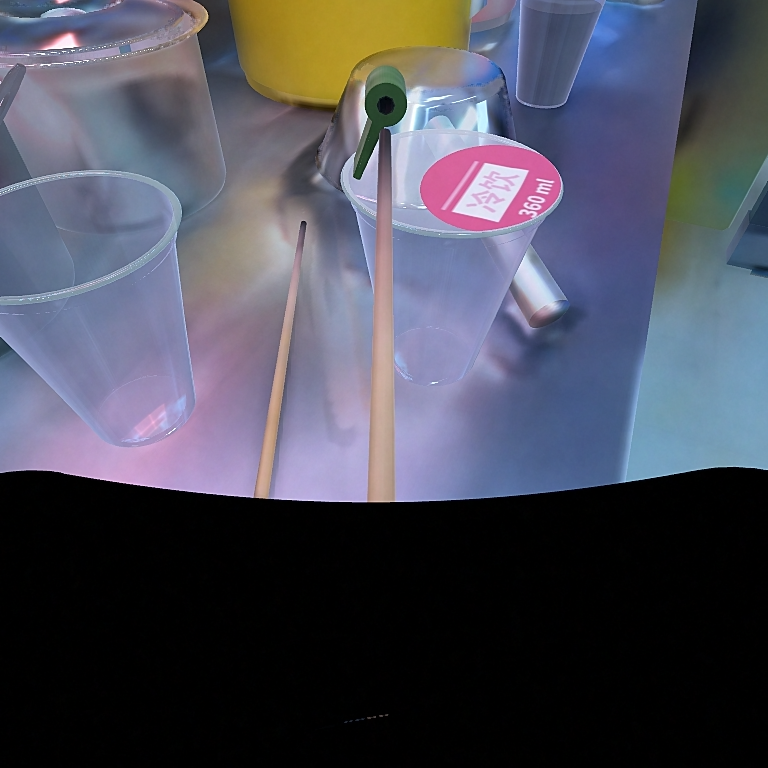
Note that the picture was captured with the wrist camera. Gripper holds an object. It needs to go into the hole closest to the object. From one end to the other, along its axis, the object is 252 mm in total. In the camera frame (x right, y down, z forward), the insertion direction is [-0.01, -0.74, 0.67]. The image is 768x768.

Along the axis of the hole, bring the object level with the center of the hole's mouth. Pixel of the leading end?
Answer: [384, 119]

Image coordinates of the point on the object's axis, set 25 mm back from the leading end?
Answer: [384, 169]

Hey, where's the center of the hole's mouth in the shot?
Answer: [385, 105]

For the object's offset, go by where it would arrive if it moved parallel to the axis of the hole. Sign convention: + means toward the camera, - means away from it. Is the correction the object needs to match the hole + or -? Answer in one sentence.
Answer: The correction is +.

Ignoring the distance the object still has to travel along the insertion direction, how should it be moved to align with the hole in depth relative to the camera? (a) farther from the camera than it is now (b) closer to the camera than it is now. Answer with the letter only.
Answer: b

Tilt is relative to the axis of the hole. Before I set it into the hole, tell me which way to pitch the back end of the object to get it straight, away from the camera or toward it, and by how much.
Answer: Toward the camera by 5°

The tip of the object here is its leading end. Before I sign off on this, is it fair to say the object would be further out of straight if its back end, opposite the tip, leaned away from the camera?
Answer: Yes

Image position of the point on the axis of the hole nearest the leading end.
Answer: [386, 119]

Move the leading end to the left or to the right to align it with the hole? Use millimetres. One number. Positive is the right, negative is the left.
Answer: +0.6

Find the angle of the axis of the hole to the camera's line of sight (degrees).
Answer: 20

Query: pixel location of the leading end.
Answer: [385, 133]
